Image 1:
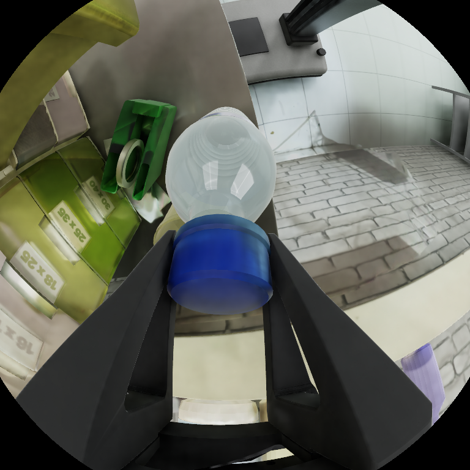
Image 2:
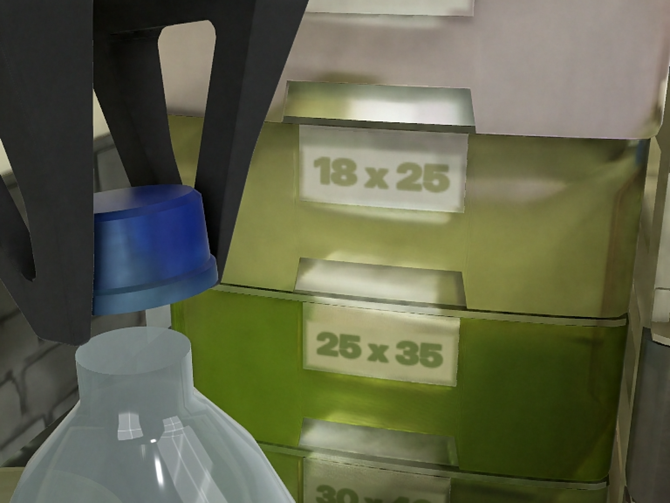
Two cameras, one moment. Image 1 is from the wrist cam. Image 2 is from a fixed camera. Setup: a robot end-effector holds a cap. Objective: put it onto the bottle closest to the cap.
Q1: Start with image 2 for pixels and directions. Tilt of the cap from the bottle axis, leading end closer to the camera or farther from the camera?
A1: closer
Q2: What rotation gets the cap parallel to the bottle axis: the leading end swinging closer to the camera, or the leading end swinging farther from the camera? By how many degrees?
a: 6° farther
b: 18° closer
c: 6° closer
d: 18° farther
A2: a
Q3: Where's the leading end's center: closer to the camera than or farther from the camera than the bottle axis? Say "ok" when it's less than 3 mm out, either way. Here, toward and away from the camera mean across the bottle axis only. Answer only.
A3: closer
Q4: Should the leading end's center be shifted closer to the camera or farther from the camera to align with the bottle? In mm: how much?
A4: farther, 7 mm
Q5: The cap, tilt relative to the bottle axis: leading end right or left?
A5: right
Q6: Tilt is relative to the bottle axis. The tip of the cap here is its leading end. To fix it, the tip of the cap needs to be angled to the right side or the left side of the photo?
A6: It needs to be angled to the left side.
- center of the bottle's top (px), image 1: [215, 232]
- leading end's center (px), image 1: [221, 249]
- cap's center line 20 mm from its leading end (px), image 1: [219, 300]
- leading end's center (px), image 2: [136, 289]
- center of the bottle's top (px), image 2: [133, 349]
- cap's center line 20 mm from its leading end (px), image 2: [121, 198]
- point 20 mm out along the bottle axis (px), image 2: [126, 267]
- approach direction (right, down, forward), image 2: [0.00, 0.95, 0.32]
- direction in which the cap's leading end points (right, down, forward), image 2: [0.11, 0.97, 0.23]
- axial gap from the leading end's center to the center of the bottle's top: 17 mm
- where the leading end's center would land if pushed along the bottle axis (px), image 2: [142, 361]
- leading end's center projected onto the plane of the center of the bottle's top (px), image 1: [222, 221]
